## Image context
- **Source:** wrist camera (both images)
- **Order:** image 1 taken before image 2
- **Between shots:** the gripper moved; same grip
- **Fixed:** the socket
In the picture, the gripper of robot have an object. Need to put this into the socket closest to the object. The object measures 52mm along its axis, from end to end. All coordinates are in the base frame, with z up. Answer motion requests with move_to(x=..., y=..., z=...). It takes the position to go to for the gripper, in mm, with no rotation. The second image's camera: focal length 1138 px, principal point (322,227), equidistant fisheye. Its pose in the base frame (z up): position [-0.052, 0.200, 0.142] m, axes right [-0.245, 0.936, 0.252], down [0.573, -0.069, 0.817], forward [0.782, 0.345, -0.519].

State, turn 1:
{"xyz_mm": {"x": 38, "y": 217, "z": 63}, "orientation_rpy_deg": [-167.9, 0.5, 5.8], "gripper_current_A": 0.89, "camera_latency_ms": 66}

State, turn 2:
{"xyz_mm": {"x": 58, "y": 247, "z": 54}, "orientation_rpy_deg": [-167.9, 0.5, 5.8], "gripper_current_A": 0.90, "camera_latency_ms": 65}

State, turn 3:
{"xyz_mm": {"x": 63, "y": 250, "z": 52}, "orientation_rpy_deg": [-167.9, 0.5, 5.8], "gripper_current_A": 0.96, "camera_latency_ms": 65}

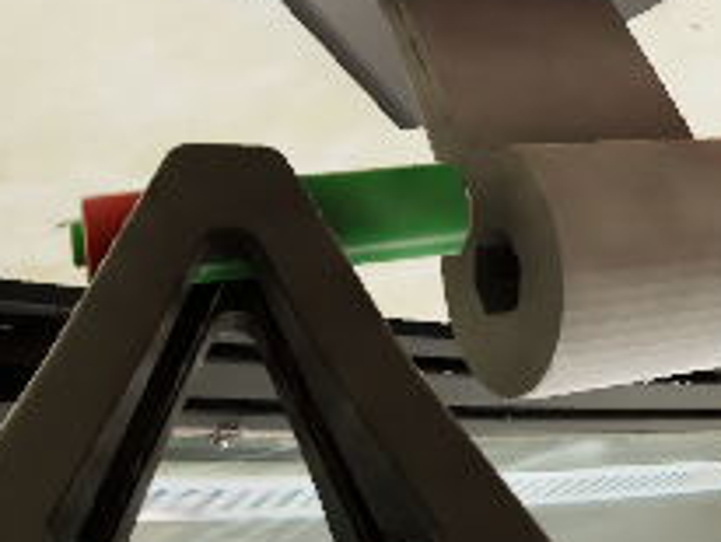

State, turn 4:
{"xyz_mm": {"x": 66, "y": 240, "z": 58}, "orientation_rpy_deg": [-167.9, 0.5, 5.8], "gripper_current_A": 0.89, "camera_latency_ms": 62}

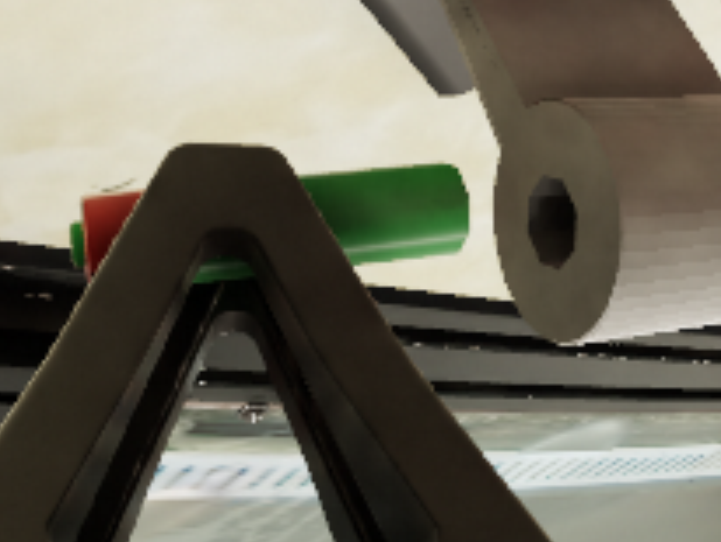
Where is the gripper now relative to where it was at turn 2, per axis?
{"x": 8, "y": -7, "z": 4}
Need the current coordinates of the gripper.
{"x": 66, "y": 240, "z": 58}
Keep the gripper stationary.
move_to(x=66, y=240, z=58)
